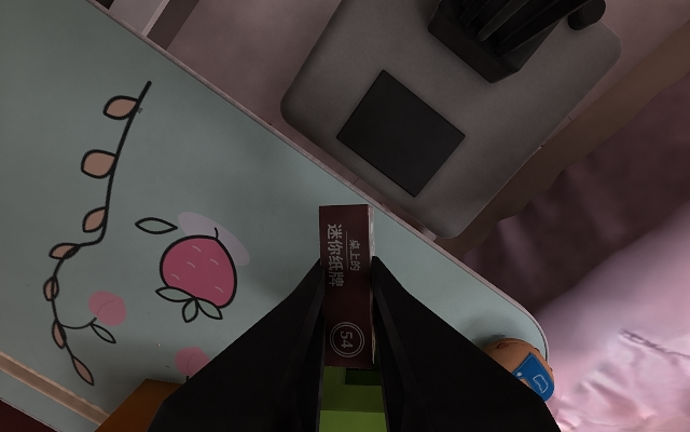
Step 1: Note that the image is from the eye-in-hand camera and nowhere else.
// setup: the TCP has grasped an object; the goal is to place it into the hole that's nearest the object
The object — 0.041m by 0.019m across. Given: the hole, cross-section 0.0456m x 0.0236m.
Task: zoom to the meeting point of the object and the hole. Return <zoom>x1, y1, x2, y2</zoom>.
<zoom>150, 112, 470, 432</zoom>
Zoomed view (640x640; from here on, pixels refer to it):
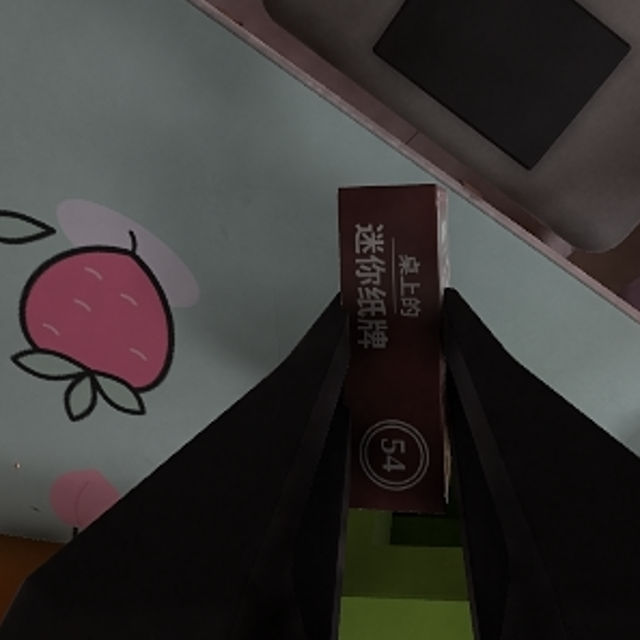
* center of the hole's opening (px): x=421, y=478
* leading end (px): x=408, y=460
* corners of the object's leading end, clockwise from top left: x=382, y=422, x=454, y=424, x=446, y=515, x=346, y=509
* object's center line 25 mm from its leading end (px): x=405, y=350
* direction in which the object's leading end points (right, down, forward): [0.03, 1.00, 0.01]
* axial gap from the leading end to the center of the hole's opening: 28.4 mm
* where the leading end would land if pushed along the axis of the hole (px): x=413, y=562
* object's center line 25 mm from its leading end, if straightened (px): x=404, y=360
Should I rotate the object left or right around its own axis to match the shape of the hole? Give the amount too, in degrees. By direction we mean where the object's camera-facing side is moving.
4° right
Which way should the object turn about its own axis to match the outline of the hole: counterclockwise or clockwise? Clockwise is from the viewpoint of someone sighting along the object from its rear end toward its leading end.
counterclockwise
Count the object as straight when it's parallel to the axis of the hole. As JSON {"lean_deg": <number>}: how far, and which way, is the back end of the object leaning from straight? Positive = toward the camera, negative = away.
{"lean_deg": -14}
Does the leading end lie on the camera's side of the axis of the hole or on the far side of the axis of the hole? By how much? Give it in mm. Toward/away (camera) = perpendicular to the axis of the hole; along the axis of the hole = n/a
27.3 mm to the camera's side
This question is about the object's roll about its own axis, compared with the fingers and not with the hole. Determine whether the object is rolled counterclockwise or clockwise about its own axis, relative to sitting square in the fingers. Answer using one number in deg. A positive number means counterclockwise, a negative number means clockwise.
-8
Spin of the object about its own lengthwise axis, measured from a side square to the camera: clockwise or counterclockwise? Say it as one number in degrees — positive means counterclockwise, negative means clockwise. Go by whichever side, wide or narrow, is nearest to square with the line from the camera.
-8
